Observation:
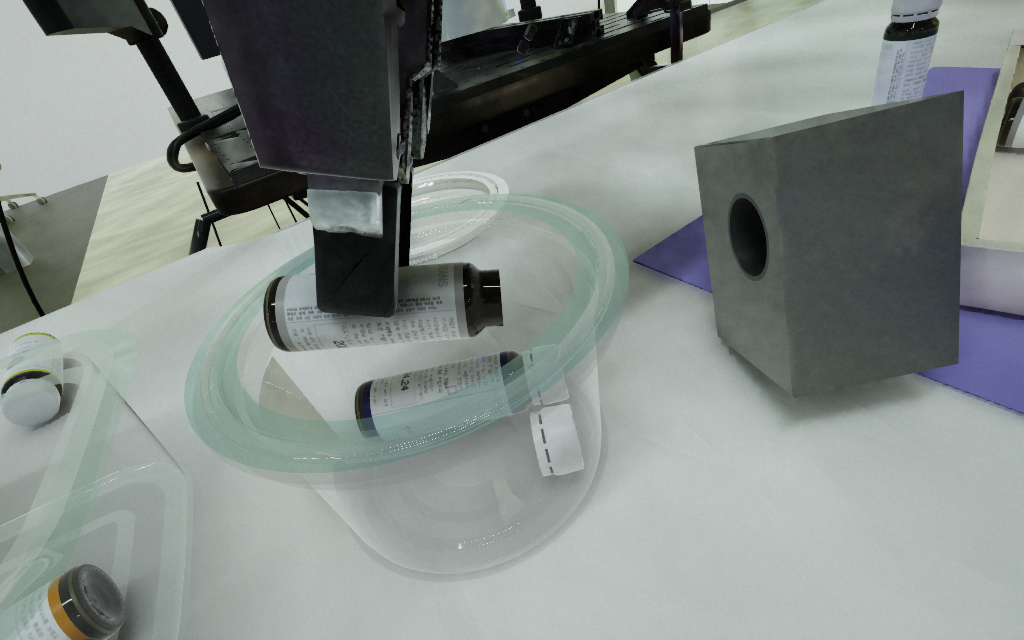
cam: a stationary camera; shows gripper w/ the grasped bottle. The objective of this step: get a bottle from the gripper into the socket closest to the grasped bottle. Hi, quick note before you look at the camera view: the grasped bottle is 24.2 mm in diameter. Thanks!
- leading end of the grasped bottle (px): (501, 297)
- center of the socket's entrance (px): (747, 237)
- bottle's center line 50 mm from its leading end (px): (343, 309)
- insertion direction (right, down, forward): [0.97, -0.22, -0.06]
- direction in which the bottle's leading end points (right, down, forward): [1.00, -0.08, 0.02]
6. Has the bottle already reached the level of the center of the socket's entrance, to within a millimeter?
no
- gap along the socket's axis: 79.0 mm
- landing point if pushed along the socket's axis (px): (750, 239)
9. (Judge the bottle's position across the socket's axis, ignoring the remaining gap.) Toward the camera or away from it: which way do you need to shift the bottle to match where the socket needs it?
Away
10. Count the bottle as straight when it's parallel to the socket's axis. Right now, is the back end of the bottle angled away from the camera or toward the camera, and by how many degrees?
Toward the camera, 4 degrees
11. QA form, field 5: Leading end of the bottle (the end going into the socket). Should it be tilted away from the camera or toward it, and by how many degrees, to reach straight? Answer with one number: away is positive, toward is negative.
-4°
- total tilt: 10 degrees
